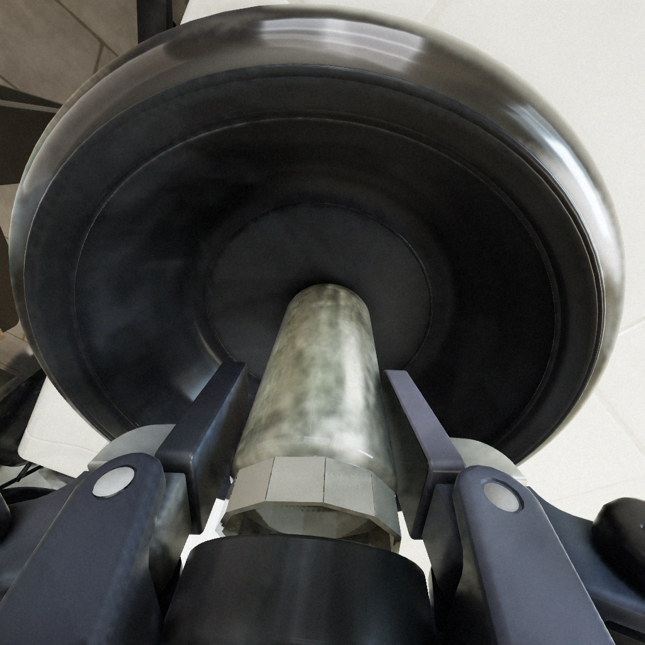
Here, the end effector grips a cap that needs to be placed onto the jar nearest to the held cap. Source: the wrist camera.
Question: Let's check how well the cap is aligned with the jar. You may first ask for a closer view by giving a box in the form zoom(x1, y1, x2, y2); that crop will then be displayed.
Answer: zoom(80, 255, 470, 645)
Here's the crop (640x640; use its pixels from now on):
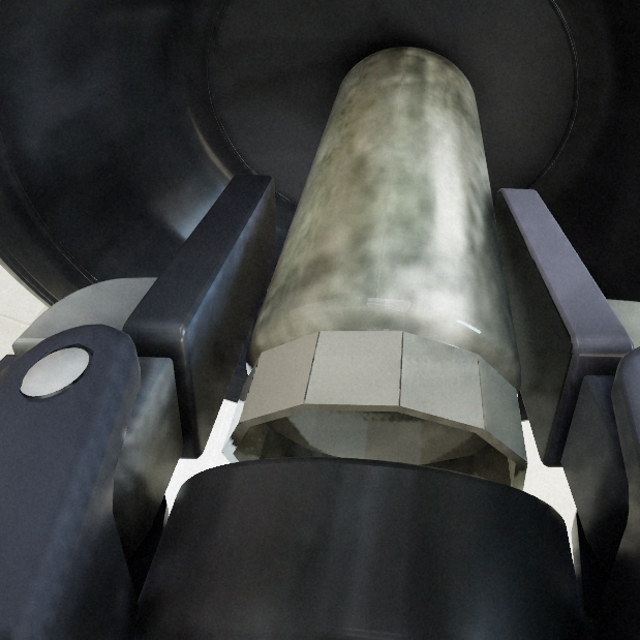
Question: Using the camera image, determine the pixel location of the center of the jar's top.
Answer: (374, 473)
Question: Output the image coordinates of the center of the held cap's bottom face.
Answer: (370, 518)
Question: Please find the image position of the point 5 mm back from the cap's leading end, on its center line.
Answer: (365, 580)
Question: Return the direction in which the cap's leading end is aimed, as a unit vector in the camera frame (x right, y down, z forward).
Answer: [0.06, -0.59, 0.81]
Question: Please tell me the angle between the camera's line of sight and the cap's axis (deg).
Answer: 80°
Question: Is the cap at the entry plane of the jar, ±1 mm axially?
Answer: no
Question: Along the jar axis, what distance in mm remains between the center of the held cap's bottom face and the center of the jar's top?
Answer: 4 mm
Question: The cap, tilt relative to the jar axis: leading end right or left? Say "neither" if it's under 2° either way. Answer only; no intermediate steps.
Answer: neither
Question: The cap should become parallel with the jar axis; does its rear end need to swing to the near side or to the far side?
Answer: near side
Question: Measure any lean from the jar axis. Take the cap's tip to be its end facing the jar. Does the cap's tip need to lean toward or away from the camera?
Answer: It needs to lean away from the camera.
